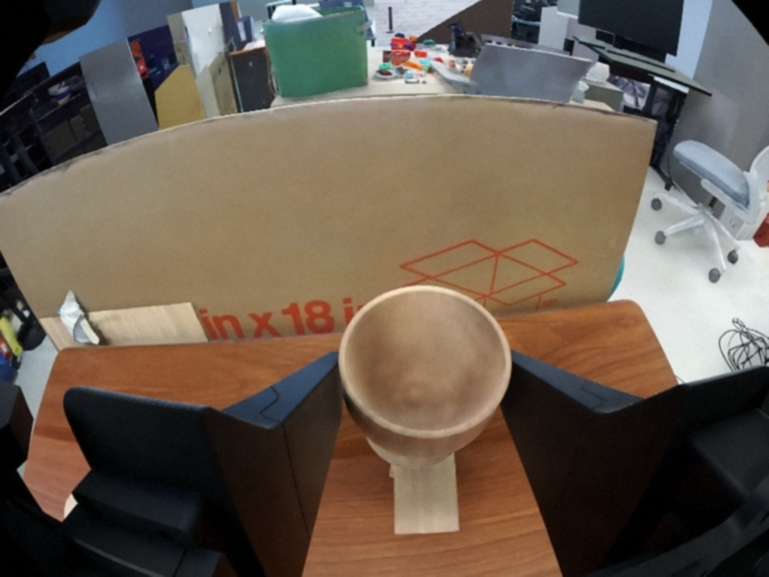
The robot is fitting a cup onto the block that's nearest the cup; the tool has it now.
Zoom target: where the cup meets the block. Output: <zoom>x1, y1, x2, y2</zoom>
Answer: <zoom>200, 227, 550, 577</zoom>
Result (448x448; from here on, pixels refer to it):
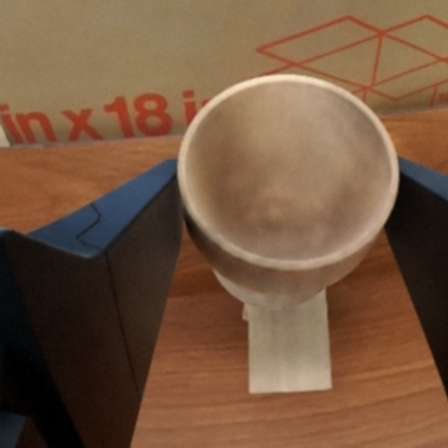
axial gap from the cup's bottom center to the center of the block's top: 31.7 mm
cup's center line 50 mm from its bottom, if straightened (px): (284, 172)
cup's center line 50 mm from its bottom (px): (286, 176)
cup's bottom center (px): (274, 246)
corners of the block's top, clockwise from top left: (246, 172), (315, 170), (333, 389), (248, 393)
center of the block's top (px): (286, 274)
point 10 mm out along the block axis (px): (288, 267)
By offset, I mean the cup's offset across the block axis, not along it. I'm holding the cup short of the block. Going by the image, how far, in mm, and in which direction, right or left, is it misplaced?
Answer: 6.1 mm, left
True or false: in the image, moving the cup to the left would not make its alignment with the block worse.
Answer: False
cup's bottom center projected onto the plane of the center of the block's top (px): (270, 272)
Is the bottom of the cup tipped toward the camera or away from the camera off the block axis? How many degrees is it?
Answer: away, 1°
